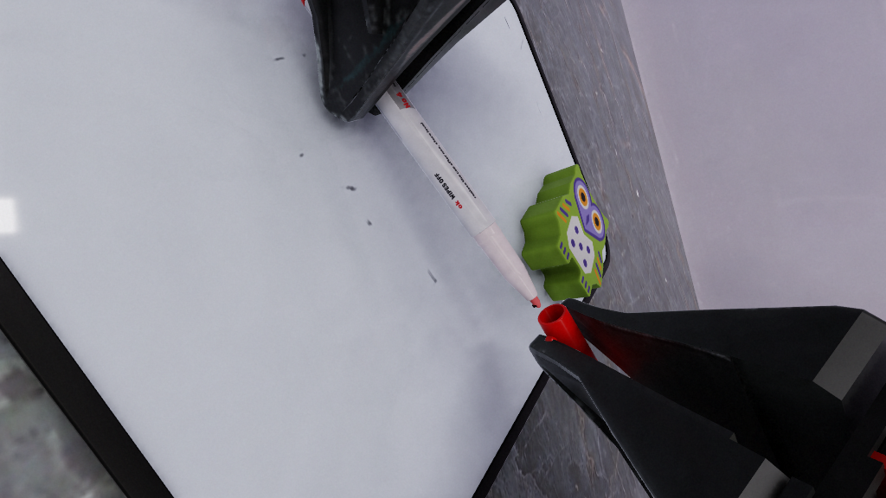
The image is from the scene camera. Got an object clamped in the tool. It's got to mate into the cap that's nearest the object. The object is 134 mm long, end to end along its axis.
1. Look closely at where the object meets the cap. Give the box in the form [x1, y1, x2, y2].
[480, 250, 590, 360]
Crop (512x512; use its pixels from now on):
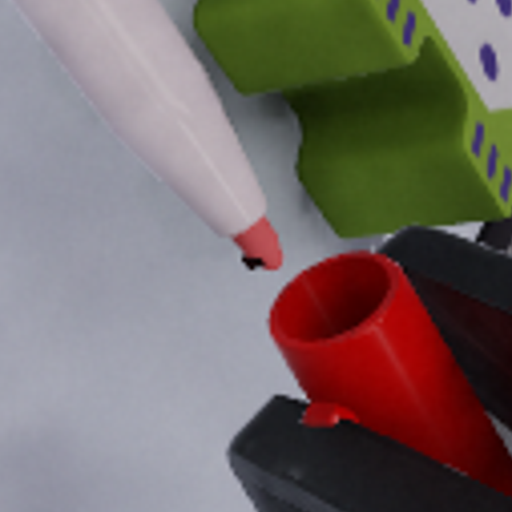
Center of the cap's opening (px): (332, 298)
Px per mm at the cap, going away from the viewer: 8.0

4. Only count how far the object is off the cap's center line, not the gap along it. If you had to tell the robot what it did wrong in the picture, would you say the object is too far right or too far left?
I'd say it's too far left.

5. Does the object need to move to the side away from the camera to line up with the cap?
No

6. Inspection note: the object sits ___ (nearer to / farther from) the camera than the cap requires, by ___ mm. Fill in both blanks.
Farther from, 1.4 mm
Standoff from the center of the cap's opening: 0.36 cm

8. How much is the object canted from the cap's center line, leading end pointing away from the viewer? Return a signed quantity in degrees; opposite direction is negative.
-15.5

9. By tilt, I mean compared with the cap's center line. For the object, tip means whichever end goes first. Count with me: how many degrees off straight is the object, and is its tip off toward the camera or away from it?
15.5 degrees, toward the camera.
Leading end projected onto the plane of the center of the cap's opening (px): (298, 305)
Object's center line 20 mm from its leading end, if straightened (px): (147, 55)
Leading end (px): (276, 269)
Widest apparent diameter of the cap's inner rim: 123 px
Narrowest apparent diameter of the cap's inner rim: 70 px
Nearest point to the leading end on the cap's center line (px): (311, 262)
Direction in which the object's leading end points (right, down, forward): [0.59, 0.81, 0.04]
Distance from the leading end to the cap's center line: 0.28 cm
